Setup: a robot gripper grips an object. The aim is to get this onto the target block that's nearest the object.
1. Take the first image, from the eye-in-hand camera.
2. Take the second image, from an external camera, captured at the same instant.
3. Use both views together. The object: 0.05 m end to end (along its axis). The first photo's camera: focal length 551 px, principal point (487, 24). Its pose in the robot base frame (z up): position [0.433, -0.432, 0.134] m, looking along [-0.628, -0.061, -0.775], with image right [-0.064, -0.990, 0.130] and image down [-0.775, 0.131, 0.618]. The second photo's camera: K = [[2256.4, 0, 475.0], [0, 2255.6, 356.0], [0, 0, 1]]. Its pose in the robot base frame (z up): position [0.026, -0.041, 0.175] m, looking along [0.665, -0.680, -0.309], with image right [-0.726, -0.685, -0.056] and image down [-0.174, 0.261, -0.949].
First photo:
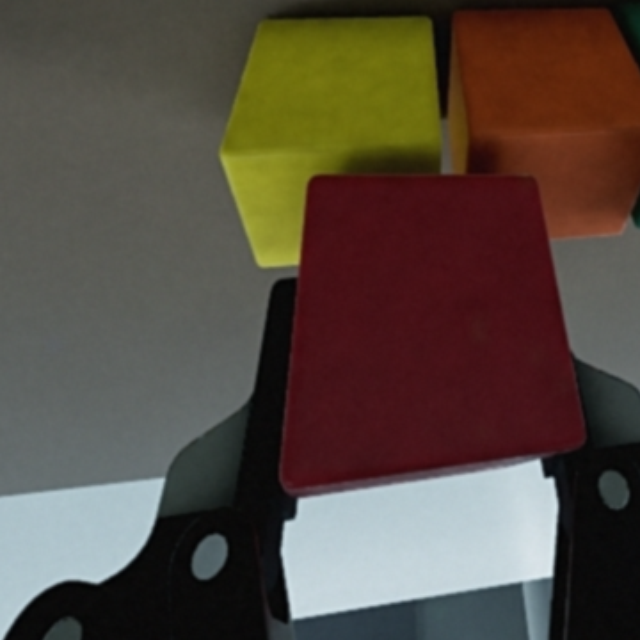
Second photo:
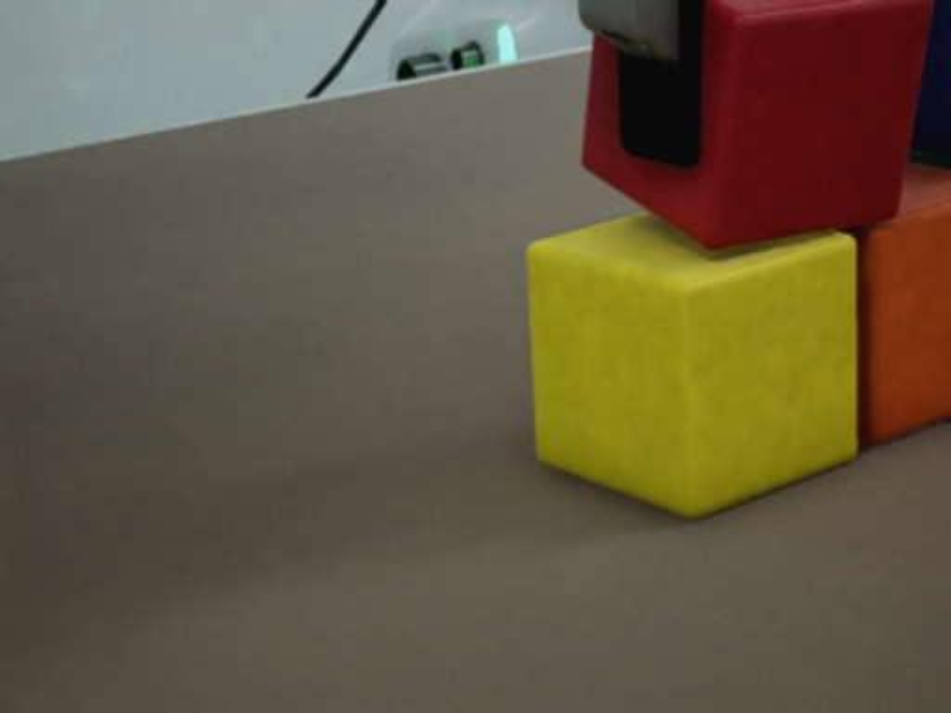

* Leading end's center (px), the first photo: (412, 217)
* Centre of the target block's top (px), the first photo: (341, 212)
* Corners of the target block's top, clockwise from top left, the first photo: (216, 155), (442, 143), (437, 255), (256, 270)
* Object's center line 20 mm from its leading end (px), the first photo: (415, 305)
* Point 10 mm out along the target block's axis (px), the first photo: (338, 249)
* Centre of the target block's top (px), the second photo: (689, 238)
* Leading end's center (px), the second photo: (736, 194)
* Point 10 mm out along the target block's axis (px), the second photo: (688, 191)
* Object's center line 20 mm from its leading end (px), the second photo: (747, 106)
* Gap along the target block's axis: 5.3 mm
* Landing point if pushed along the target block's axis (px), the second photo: (736, 218)
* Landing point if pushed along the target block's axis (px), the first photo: (412, 198)
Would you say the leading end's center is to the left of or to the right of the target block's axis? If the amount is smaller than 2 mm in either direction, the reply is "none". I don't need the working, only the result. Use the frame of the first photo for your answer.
Right
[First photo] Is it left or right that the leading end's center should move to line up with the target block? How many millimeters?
17.4 mm left
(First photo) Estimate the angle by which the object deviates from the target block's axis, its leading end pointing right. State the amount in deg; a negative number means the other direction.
-1
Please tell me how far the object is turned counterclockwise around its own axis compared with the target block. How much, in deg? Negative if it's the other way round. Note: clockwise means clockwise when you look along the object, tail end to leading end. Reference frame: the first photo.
-9
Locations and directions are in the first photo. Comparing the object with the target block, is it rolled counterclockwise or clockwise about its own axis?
Clockwise
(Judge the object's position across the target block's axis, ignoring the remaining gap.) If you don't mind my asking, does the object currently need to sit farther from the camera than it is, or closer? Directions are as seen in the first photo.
farther
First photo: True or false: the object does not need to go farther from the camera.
False
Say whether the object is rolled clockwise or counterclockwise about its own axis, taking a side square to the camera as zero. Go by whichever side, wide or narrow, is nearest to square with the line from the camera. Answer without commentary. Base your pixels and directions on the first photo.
Clockwise
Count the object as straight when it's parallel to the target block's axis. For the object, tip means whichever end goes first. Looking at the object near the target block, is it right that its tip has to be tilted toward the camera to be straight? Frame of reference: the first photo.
No
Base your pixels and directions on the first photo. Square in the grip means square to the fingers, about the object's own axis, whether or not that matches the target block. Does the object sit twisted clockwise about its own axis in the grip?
Yes
